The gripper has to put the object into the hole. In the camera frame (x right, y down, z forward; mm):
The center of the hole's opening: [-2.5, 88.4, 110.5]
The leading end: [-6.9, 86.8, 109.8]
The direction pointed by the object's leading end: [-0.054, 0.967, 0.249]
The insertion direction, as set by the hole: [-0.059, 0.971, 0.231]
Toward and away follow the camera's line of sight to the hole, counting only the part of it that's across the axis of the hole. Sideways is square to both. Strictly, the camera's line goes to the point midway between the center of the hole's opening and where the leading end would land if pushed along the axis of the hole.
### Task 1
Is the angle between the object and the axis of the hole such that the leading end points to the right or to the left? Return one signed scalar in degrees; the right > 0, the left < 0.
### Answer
0.3

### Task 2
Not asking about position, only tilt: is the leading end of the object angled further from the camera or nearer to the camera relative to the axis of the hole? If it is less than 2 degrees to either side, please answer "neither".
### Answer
neither

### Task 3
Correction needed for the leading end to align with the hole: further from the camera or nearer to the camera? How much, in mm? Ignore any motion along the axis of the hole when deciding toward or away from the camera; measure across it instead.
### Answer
0.4 mm further

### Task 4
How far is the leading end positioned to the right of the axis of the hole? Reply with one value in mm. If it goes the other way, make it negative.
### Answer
-4.6
